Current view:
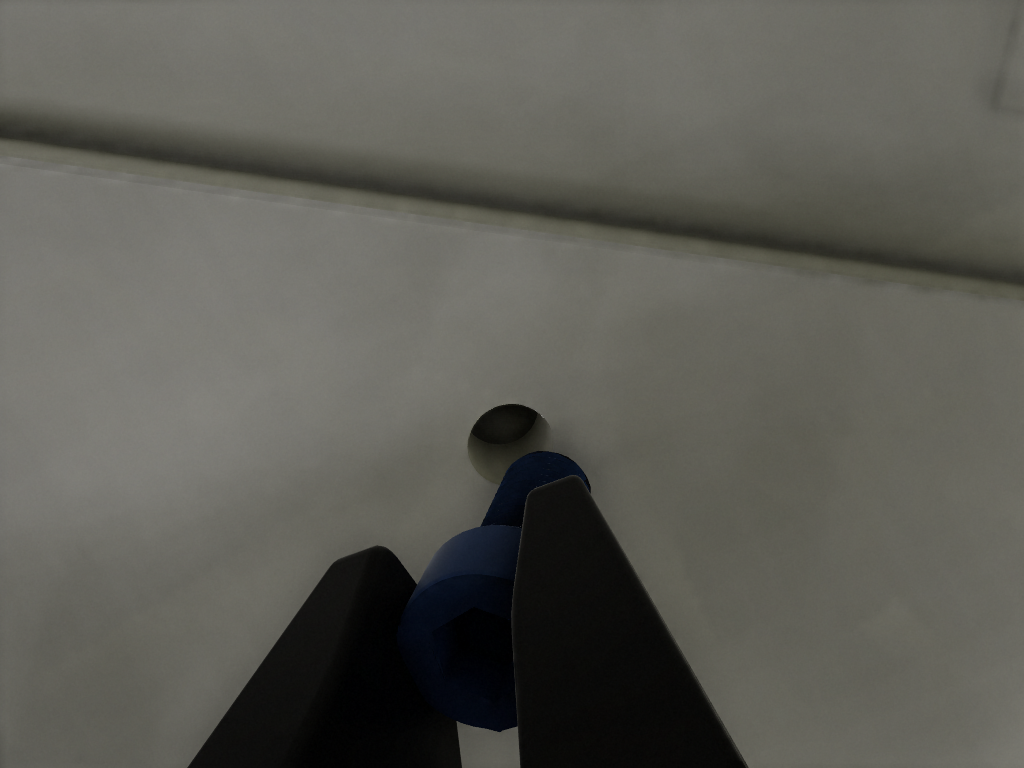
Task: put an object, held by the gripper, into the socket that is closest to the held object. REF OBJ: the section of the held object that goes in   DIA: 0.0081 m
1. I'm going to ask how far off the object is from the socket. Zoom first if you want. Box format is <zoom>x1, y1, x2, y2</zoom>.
<zoom>270, 230, 730, 690</zoom>
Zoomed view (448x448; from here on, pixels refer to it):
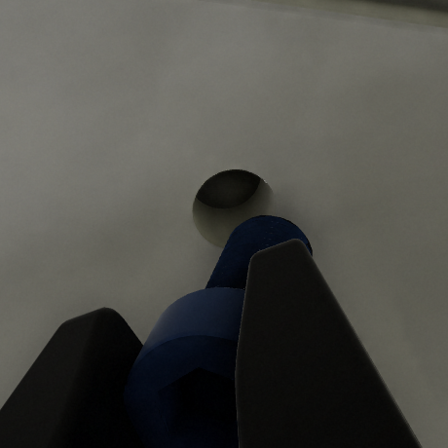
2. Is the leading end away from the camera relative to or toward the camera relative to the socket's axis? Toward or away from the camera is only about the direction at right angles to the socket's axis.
Toward
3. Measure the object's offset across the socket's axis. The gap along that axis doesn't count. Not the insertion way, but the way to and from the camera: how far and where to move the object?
1 mm farther from the camera
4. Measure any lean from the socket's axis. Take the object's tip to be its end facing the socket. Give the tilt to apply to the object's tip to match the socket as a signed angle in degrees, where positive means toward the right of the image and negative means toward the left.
-16.3°
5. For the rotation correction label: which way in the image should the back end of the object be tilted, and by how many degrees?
Right, 16.3°
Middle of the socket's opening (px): (234, 209)
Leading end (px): (269, 252)
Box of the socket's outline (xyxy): [193, 170, 275, 248]
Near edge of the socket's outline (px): (222, 172)
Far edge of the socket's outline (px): (246, 246)
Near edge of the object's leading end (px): (257, 213)
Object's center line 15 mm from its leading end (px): (240, 327)
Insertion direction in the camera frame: [-0.09, -0.27, 0.96]
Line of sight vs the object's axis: 25.9 deg
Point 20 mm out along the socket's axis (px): (254, 279)
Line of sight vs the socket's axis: 19.6 deg
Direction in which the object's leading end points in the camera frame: [0.18, -0.33, 0.93]
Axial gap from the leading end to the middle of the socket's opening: 18 mm
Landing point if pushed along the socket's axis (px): (249, 193)
